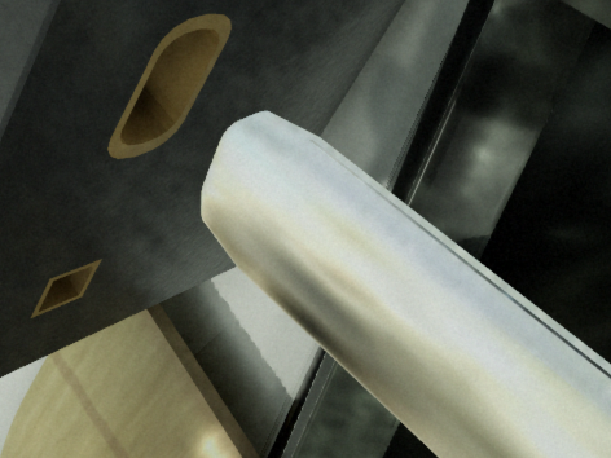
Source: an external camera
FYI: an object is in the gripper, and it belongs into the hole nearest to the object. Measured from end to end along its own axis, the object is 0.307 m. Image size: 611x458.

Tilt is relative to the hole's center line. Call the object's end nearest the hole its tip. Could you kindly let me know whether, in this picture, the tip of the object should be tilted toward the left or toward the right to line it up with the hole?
The tip should be tilted toward the right.

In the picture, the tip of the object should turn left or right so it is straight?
right

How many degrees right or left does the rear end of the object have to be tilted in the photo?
9° left.

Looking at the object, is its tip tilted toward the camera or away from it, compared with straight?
away
